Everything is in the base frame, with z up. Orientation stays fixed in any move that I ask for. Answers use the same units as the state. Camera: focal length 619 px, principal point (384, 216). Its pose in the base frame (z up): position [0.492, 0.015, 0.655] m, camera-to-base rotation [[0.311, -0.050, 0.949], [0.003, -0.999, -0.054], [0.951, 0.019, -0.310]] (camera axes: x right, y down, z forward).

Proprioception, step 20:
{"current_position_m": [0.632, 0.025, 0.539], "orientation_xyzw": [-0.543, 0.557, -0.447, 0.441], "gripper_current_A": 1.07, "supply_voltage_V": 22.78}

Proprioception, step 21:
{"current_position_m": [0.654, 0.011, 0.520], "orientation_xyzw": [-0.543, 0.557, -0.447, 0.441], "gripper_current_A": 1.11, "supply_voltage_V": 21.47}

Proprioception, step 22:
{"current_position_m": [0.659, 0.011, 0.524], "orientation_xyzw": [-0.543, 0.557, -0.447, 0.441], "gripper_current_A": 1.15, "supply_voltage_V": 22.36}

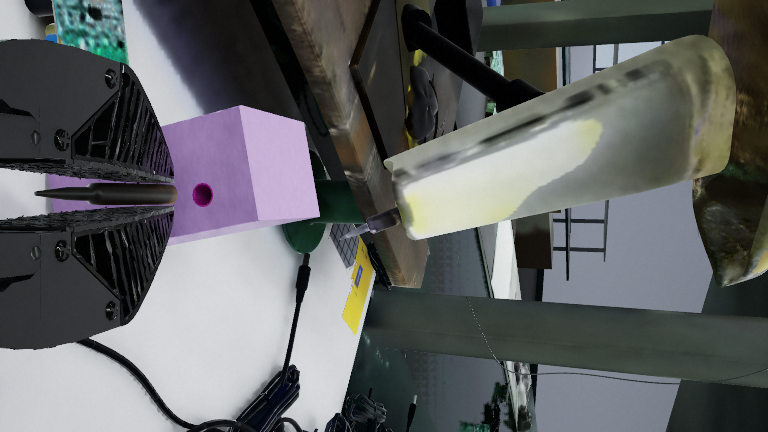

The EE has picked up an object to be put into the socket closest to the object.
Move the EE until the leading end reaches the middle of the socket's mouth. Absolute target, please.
[0.674, 0.011, 0.526]
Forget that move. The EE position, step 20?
[0.632, 0.025, 0.539]
